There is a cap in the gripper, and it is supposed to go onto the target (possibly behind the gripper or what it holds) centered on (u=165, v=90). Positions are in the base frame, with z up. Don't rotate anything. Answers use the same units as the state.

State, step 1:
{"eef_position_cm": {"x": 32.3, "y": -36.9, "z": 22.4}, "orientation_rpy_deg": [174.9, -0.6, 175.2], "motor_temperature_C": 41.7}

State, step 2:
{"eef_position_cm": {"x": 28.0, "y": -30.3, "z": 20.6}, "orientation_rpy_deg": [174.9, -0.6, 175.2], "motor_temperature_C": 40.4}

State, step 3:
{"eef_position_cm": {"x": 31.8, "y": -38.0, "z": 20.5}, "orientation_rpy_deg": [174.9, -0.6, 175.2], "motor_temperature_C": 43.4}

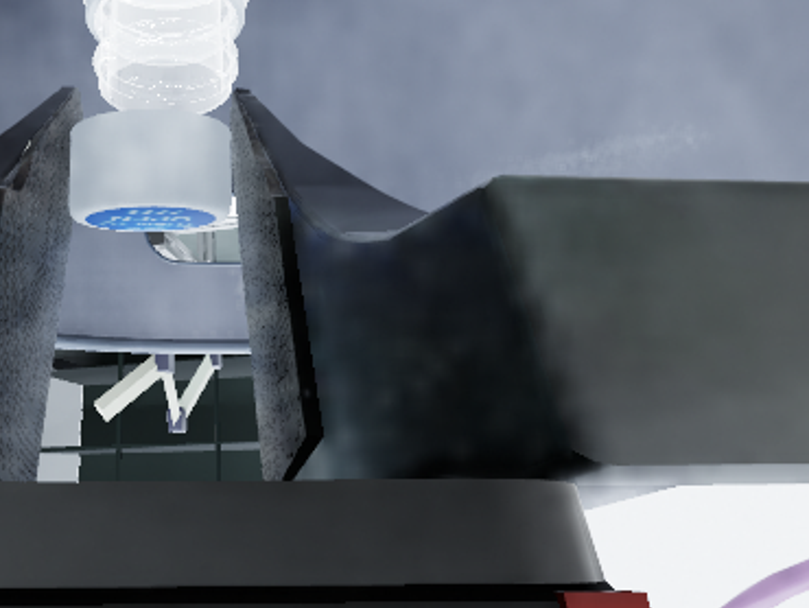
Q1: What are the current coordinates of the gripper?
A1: {"x": 31.8, "y": -38.0, "z": 20.5}
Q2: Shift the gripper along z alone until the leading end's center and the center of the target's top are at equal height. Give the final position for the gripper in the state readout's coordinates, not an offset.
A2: {"x": 31.8, "y": -38.0, "z": 20.0}
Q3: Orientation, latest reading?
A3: [174.9, -0.6, 175.2]
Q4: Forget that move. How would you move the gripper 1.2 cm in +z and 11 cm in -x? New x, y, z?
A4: {"x": 20.8, "y": -38.0, "z": 21.7}
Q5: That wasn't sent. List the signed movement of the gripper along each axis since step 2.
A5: {"x": 3.8, "y": -7.7, "z": -0.1}
